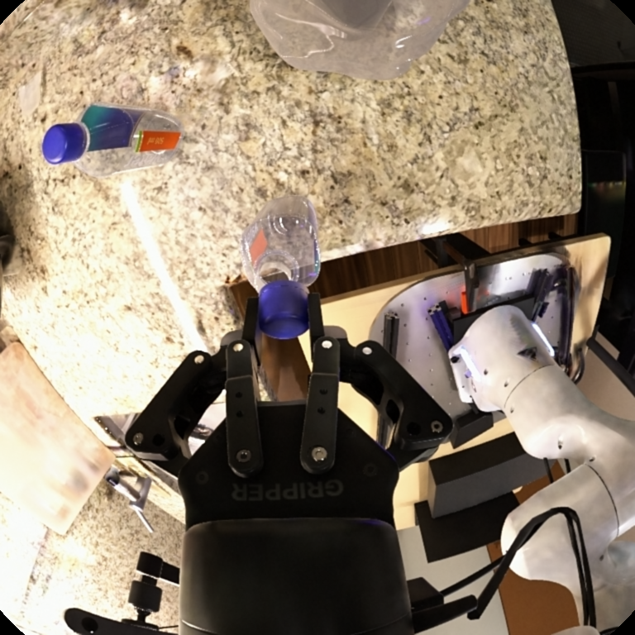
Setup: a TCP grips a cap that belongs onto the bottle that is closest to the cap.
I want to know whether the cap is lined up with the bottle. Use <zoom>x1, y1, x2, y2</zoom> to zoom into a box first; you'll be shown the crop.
<zoom>220, 230, 350, 360</zoom>
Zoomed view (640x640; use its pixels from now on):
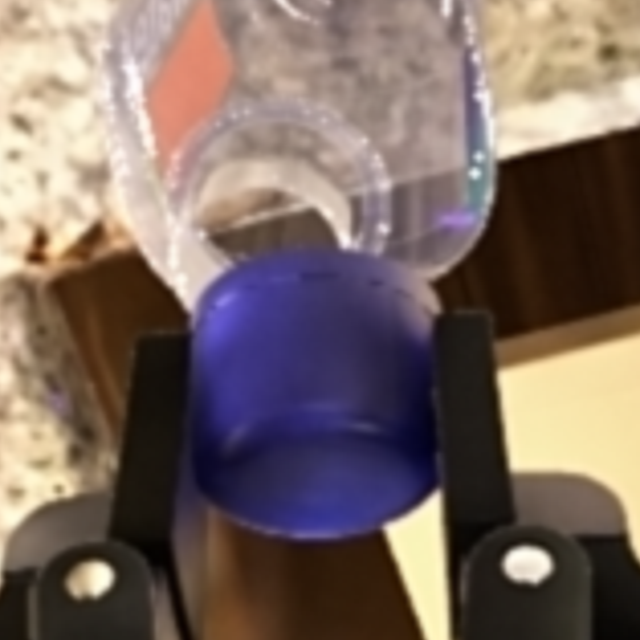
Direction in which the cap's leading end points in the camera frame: [-0.08, -0.87, 0.49]
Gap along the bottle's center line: 15.6 mm
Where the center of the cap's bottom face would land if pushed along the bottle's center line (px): (324, 266)
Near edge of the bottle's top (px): (279, 175)
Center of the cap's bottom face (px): (316, 321)
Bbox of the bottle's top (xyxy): [169, 174, 357, 346]
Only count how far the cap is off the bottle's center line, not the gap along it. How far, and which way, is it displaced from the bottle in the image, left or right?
8.2 mm right
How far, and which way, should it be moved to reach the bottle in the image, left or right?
8.2 mm left
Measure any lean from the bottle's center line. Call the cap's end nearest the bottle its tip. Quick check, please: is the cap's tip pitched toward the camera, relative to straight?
Yes
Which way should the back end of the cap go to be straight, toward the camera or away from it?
Toward the camera, by 27°.
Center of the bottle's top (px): (262, 262)
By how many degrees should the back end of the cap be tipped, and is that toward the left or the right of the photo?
10°, toward the left.
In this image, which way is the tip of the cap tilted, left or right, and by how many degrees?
Left, 10 degrees
